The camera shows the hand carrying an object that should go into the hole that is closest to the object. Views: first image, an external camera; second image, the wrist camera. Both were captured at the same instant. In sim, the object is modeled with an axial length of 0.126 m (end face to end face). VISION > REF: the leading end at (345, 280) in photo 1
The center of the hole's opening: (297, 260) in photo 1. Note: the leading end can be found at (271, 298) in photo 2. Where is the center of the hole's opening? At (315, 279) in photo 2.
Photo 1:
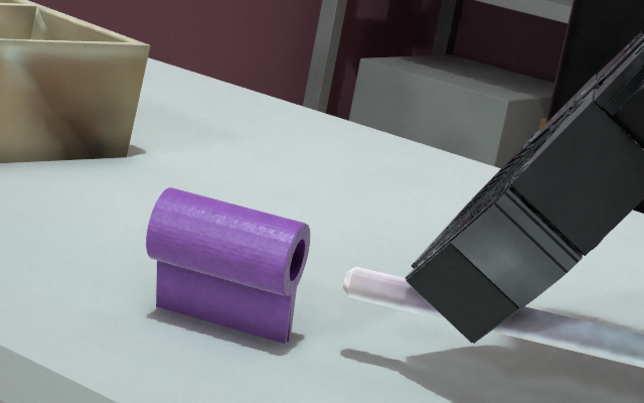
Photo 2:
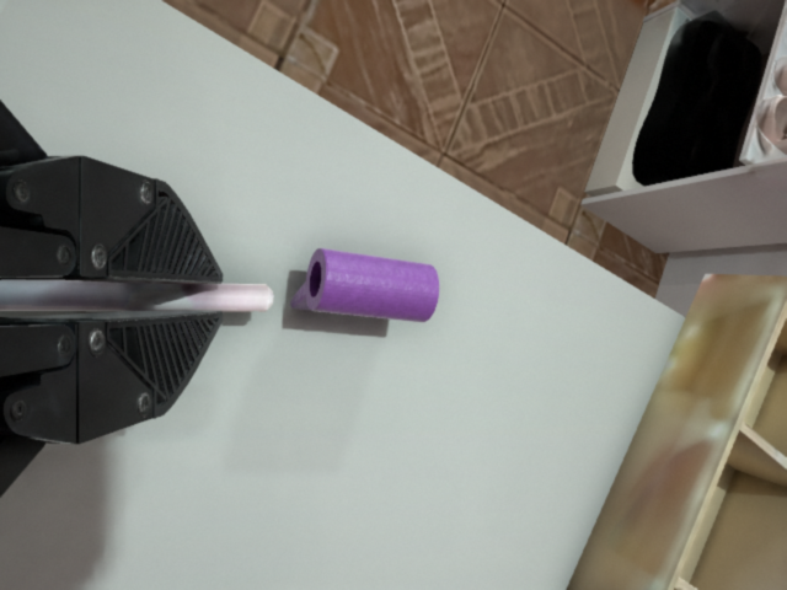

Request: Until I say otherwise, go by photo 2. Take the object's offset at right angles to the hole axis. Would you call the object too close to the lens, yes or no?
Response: No
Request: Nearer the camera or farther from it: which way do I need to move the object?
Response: Nearer the camera.
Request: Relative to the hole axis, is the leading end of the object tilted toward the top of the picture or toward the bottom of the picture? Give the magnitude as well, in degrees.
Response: 5.5 deg up
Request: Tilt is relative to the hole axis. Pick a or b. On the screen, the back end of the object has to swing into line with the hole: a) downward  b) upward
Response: b
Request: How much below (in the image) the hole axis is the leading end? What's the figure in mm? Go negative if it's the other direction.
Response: 7.9
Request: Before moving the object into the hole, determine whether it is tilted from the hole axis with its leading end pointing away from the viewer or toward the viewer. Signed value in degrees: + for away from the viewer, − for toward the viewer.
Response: 0.5
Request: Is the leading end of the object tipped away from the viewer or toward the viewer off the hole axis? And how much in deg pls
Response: 0.5 deg away
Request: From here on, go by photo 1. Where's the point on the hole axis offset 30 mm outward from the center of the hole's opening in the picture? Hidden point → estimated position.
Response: (399, 287)
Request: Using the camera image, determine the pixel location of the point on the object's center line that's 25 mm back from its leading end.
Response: (431, 300)
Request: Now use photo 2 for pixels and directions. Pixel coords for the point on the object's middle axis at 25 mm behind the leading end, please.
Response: (193, 297)
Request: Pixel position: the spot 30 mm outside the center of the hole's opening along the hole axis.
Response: (224, 267)
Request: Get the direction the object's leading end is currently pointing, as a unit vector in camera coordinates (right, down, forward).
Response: [0.90, 0.01, 0.43]
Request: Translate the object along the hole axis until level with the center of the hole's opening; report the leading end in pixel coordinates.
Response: (308, 302)
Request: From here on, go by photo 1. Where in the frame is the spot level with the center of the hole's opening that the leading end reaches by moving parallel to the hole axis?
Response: (302, 268)
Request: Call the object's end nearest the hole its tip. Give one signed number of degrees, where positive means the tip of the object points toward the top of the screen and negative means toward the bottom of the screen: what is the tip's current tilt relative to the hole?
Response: -1.9
